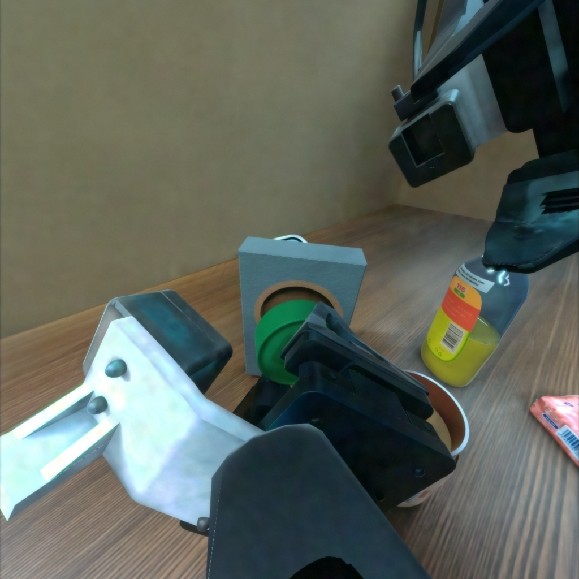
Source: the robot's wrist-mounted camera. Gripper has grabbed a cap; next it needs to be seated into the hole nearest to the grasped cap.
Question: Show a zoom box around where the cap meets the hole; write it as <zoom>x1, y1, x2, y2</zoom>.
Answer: <zoom>240, 230, 400, 390</zoom>
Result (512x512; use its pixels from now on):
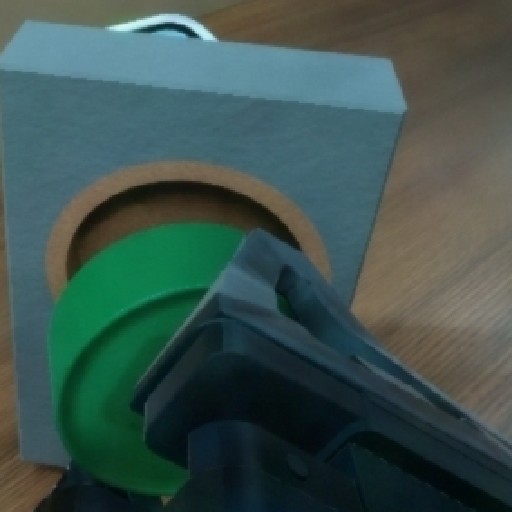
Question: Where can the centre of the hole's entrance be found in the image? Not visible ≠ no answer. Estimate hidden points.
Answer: (185, 282)
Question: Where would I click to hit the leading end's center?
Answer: (178, 332)
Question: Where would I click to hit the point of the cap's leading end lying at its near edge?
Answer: (189, 222)
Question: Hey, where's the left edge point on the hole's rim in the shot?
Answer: (65, 265)
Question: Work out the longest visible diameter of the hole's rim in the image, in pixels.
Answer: 244
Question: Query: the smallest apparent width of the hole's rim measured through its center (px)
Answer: 185
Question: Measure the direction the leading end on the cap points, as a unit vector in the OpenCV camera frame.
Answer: [-0.17, -0.48, 0.86]
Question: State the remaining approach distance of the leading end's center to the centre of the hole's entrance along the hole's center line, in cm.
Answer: 2.0 cm
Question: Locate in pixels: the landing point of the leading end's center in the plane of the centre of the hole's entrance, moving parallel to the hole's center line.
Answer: (185, 282)
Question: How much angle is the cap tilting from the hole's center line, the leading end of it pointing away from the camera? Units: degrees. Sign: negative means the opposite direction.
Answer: 6
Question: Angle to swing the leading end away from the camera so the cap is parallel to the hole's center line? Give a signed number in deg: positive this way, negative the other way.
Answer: -6
